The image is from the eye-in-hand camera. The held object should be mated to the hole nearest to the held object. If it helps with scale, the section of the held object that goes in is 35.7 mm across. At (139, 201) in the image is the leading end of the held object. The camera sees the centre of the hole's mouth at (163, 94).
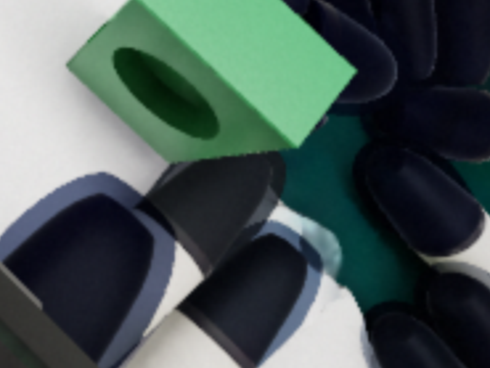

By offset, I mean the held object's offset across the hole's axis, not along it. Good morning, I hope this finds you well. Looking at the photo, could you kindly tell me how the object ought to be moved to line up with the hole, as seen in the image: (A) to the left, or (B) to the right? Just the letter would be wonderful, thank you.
A

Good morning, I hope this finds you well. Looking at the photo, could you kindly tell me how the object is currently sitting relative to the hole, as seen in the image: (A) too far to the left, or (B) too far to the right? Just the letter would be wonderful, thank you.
B

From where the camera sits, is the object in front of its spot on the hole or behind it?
in front

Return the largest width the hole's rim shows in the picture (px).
132 px

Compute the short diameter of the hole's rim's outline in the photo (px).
48 px

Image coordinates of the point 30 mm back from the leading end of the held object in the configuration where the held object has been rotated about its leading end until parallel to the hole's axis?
(63, 293)

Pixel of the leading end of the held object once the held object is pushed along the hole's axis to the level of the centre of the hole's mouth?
(218, 105)
